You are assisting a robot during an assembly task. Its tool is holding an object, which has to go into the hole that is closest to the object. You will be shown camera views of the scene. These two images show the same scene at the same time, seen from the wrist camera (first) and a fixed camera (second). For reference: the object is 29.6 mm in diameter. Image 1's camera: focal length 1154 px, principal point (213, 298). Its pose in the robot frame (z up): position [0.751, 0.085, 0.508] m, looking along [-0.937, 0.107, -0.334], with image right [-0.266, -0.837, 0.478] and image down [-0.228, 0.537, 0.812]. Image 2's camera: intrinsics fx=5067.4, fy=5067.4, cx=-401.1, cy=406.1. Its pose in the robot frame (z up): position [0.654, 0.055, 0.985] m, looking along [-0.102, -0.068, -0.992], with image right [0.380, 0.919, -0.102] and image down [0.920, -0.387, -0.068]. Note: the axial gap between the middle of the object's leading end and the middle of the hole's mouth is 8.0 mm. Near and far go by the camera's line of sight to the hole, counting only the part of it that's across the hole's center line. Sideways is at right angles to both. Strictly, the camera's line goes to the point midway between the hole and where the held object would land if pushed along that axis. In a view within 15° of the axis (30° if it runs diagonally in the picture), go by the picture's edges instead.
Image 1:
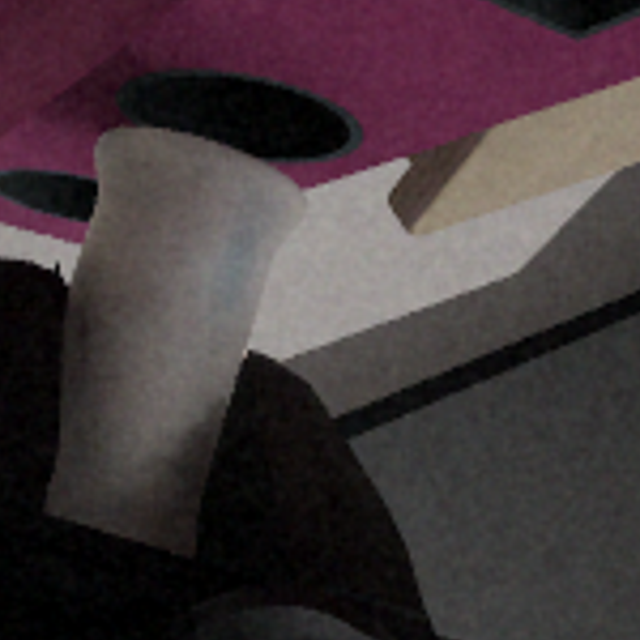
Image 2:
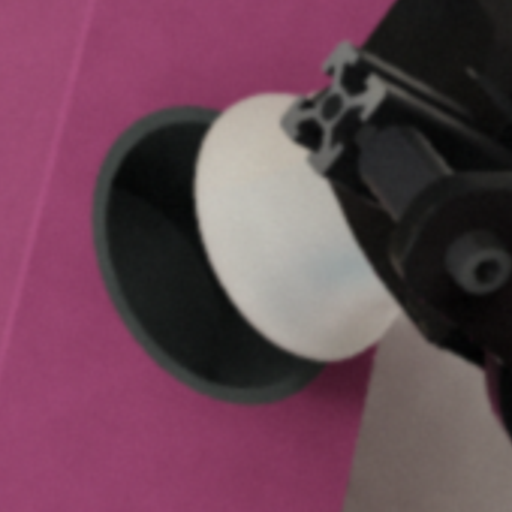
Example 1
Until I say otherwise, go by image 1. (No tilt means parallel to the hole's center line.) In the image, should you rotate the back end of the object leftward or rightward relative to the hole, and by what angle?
Rightward, 7.4°
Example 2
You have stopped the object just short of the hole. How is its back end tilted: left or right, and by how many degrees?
Left, 7.4°
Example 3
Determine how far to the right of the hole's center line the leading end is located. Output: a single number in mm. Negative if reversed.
-3.5
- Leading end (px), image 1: (203, 172)
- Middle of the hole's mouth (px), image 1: (239, 121)
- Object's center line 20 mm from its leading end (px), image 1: (159, 311)
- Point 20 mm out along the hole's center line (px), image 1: (215, 262)
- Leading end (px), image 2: (291, 230)
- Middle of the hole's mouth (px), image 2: (220, 254)
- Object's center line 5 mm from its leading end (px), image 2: (325, 215)
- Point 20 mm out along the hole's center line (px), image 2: (336, 192)
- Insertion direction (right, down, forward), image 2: [-0.51, 0.30, 0.81]
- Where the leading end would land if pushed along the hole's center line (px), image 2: (246, 254)
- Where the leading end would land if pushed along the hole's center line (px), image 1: (213, 117)
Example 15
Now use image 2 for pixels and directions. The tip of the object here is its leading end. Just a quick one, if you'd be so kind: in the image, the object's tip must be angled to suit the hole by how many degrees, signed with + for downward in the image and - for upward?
+3.3°
